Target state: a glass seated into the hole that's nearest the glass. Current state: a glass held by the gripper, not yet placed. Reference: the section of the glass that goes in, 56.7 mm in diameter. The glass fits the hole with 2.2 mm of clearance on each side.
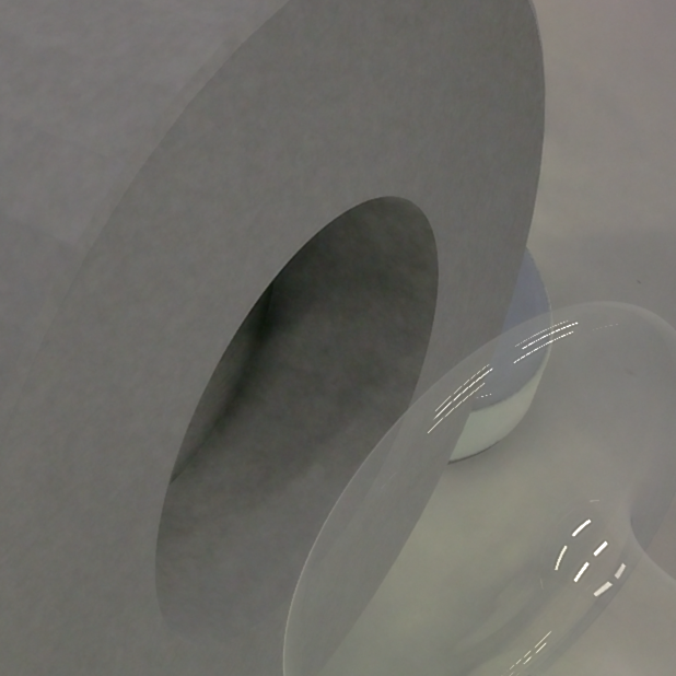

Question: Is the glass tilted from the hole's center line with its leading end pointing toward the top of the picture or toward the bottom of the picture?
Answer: up
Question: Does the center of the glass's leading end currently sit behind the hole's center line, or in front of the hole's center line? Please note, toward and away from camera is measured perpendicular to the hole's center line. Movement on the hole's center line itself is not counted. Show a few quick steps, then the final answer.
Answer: Leading end at x=483, y=530, hole at x=311, y=428
Gap along the axis ≈ 26.2 mm
Pushed straight in, it lands at x=280, y=425
Its miss has a component of 28.8 px toward the viewer
Scale that way ≈ 3.23 px/mm
Offset = 28.8 / 3.23 = 8.9 mm
Final answer: in front
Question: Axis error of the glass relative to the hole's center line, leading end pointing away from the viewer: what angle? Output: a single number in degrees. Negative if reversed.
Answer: 14
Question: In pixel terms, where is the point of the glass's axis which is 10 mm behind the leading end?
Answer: x=558, y=588
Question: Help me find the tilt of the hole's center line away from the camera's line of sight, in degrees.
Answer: 68 degrees
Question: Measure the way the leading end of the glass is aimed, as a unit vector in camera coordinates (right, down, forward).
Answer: [-0.53, -0.46, 0.72]
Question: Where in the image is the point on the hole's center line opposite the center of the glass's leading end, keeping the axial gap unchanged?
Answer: x=506, y=528
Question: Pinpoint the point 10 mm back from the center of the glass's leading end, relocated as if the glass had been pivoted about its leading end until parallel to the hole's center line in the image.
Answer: x=573, y=577
